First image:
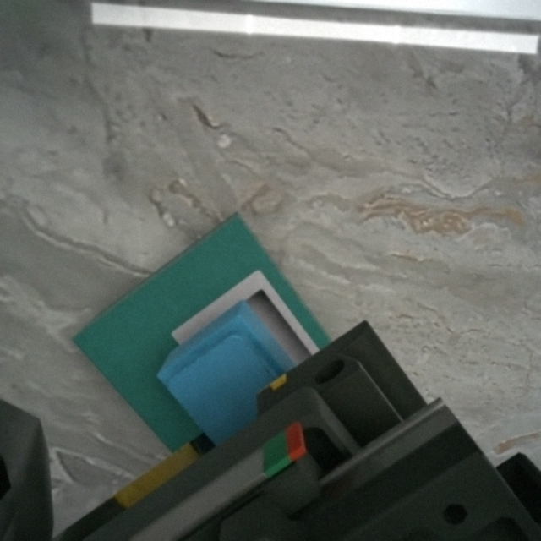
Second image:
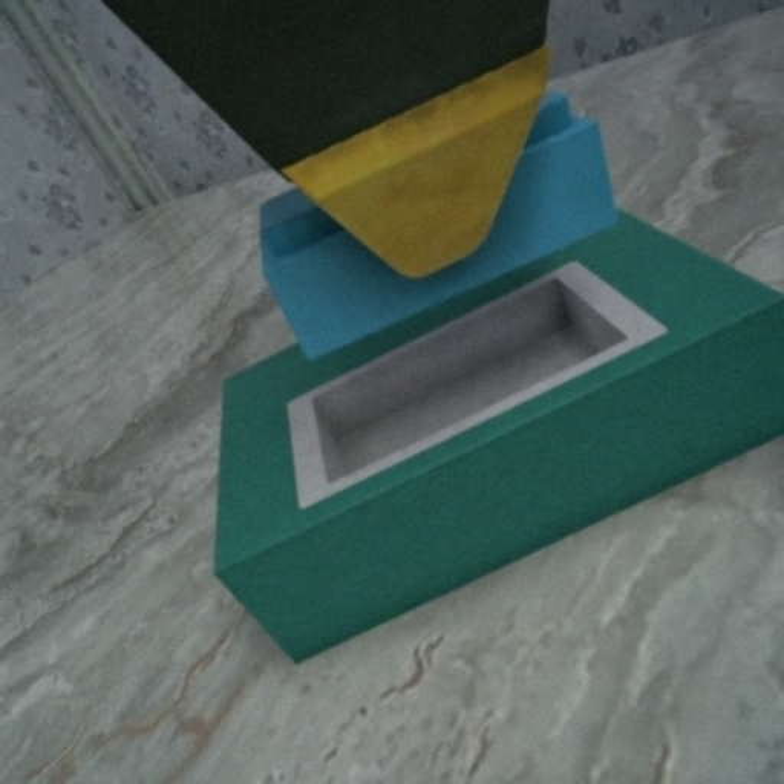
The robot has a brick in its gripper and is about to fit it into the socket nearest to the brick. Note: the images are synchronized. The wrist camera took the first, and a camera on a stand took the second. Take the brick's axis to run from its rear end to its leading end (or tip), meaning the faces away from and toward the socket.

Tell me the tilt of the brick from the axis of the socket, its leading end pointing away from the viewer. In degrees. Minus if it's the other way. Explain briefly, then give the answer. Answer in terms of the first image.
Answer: If it were straight, the brick would be seen about 26° from end-on
It's seen about 26° from end-on
Its rear end leans 26 - 26 = 0°
Answer: 0
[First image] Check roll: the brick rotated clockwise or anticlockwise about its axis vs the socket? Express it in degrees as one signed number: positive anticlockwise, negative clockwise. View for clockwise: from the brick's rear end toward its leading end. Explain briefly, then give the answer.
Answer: Across its leading end, its midline runs from [227, 421] to [300, 370]
Matched to the socket, that would run from [226, 421] to [300, 371]
So it's rolled about 1° anticlockwise
Answer: 1
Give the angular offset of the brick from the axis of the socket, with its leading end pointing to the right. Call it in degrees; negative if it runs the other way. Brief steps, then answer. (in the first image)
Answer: Leading end at [263, 396]
10 mm back along its center line: [262, 410]
If it were straight, that would be at [265, 410]
The difference has a component of 2.4 px to the left
At about 3.09 px/mm, that's 2.4 / 3.09 = 0.8 mm
Its rear end leans asin(0.8 / 10) = 5° that way, so its leading end points to the right
Answer: 5
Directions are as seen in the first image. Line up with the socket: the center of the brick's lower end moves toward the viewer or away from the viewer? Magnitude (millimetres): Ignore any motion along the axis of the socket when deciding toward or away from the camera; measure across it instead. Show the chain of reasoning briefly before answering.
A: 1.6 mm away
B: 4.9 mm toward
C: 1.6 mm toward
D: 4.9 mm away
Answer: The first image: leading end at [263, 396], socket at [275, 379]
The second image: leading end at [441, 269], socket at [452, 371]
Let g be the gap along the axis, d the offset away from the first image's camera, and s the offset to the right in the first image
s ≈ -5.7 mm
In the first image it looks 4.6 mm out along the axis: 0.42 g + 0.91 d + 0.03 s = 4.6
In the second image it looks 20.3 mm out along the axis: 0.84 g + 0.21 d - 0.5 s = 20.3
Solving: g = 22.0 mm, d = -4.9 mm
Answer: D
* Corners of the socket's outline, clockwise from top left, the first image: [188, 341], [261, 288], [357, 415], [289, 464]
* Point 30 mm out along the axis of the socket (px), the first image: [284, 417]
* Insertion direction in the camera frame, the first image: [-0.08, -0.19, 0.98]
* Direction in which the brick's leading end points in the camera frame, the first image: [0.00, -0.18, 0.98]
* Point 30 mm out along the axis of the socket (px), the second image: [399, 255]
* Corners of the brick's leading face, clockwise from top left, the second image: [297, 306], [551, 192], [620, 222], [307, 362]
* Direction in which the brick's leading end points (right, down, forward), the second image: [0.36, 0.80, 0.48]
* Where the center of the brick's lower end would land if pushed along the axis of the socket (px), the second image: [476, 352]
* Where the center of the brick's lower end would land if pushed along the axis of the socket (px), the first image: [259, 370]
